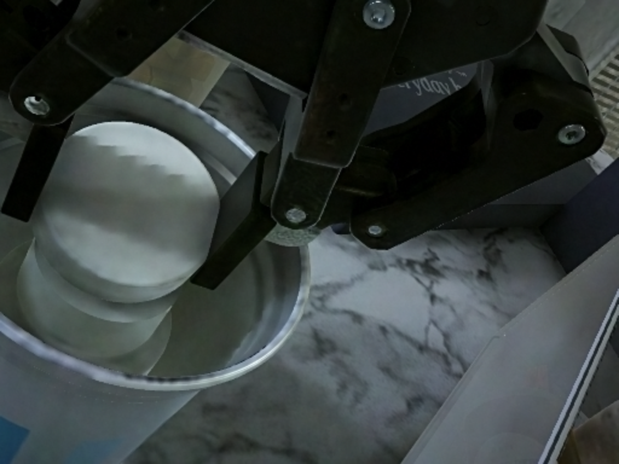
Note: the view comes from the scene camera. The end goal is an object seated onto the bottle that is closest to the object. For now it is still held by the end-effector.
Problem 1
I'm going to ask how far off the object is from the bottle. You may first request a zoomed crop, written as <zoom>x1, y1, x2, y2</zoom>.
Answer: <zoom>0, 80, 290, 370</zoom>
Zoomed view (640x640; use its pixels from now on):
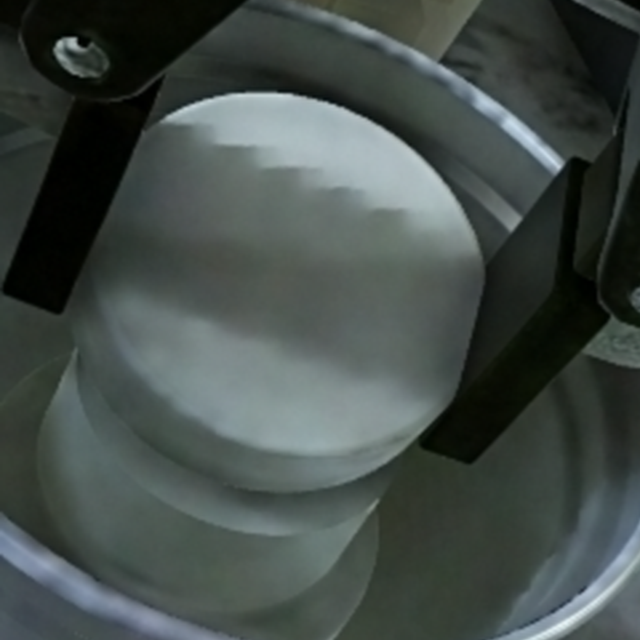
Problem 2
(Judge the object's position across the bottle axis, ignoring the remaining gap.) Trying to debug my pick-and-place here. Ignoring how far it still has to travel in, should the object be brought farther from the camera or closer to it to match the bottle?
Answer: Closer
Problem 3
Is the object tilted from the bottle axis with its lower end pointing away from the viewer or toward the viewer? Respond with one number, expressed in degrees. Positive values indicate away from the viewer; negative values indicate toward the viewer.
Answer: 16.9
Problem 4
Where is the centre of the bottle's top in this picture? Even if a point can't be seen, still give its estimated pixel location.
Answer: (250, 392)
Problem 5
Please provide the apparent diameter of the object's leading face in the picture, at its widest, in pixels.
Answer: 396
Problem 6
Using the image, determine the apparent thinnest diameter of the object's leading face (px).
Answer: 342
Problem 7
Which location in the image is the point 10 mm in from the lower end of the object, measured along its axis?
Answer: (294, 275)
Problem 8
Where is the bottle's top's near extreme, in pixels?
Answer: (183, 513)
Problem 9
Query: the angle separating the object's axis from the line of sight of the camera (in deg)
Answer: 28.4
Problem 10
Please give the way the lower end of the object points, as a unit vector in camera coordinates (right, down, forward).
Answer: [-0.48, 0.38, 0.79]
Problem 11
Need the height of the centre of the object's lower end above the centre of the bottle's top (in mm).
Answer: 6.9
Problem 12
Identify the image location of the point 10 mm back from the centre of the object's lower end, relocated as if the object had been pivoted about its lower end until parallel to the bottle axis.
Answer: (300, 256)
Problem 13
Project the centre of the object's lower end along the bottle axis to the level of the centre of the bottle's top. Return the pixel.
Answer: (252, 344)
